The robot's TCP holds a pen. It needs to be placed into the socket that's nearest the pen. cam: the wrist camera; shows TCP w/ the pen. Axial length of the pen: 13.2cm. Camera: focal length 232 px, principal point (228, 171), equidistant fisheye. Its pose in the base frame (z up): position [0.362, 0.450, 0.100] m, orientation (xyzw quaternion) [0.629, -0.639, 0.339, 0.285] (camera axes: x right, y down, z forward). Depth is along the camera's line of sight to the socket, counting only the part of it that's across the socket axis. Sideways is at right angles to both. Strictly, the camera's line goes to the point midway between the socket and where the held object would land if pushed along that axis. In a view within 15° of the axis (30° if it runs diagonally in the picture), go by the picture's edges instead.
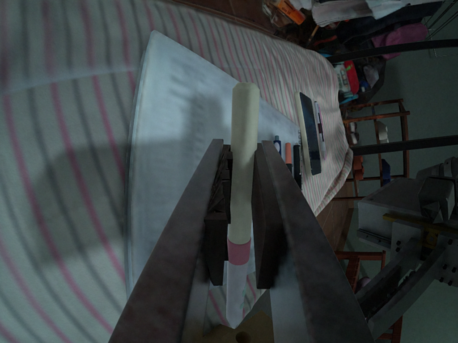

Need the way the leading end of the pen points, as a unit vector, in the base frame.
[-0.89, -0.32, -0.33]
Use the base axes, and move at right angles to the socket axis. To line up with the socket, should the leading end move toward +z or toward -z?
+z
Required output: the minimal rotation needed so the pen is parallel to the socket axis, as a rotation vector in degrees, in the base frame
[4, -8, -3]
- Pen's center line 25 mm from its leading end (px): (234, 304)
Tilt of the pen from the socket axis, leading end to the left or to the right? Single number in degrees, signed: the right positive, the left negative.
9
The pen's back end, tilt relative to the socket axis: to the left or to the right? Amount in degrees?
9 deg left
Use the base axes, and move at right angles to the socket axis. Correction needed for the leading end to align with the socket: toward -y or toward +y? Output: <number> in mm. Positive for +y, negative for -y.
-11
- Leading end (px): (233, 325)
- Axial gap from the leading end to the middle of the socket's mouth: 27 mm
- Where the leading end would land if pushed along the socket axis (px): (225, 341)
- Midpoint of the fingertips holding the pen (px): (241, 166)
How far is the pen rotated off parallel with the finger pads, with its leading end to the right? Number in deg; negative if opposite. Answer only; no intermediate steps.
0
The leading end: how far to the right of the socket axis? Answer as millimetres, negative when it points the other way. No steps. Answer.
-10
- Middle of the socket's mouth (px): (243, 338)
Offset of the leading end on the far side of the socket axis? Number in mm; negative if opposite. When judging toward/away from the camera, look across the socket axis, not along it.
-9
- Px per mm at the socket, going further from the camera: 1.2
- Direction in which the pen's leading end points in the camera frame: [-0.02, 0.92, 0.40]
